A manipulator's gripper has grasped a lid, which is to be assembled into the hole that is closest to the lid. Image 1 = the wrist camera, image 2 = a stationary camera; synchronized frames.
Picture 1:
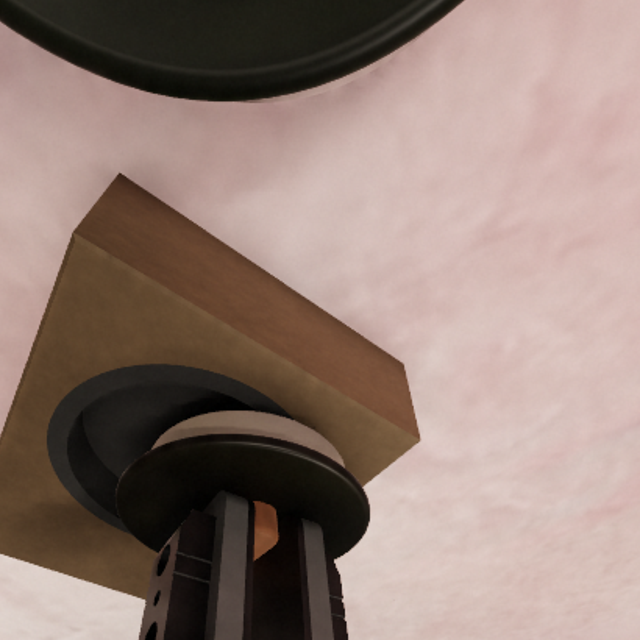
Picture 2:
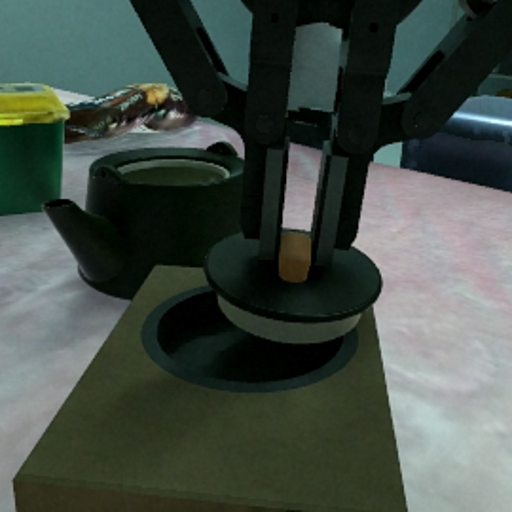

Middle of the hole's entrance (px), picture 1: [185, 474]
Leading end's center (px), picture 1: [248, 476]
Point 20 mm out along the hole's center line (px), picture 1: [171, 536]
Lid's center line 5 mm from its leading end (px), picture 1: [246, 493]
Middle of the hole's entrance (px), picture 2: [250, 327]
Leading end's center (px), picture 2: [289, 301]
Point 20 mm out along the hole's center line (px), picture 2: [251, 271]
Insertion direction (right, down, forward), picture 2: [-0.03, 0.95, 0.31]
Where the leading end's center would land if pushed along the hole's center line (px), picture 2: [288, 311]
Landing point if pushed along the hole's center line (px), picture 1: [249, 465]

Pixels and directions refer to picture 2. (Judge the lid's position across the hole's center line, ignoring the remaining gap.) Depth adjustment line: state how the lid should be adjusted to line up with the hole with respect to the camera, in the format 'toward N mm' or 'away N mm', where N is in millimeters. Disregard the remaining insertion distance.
toward 12.4 mm

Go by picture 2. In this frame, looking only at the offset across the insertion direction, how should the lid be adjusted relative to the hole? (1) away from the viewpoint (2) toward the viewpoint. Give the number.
2

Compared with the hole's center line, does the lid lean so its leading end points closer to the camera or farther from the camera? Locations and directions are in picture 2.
Farther

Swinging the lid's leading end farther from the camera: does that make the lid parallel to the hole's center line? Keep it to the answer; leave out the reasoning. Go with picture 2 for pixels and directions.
No

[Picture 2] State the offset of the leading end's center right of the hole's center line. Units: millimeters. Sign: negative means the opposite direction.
12.6

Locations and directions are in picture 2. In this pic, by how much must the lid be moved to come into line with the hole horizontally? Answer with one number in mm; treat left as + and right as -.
+12.6 mm

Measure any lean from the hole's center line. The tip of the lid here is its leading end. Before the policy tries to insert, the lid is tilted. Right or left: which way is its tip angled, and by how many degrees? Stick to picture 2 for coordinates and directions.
Left, 3 degrees

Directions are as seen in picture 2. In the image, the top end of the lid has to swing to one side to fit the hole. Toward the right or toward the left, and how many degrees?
Toward the left, 3°

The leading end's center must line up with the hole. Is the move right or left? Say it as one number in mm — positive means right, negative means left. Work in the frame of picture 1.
-15.9

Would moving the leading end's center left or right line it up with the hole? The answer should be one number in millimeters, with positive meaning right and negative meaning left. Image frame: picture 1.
-15.9
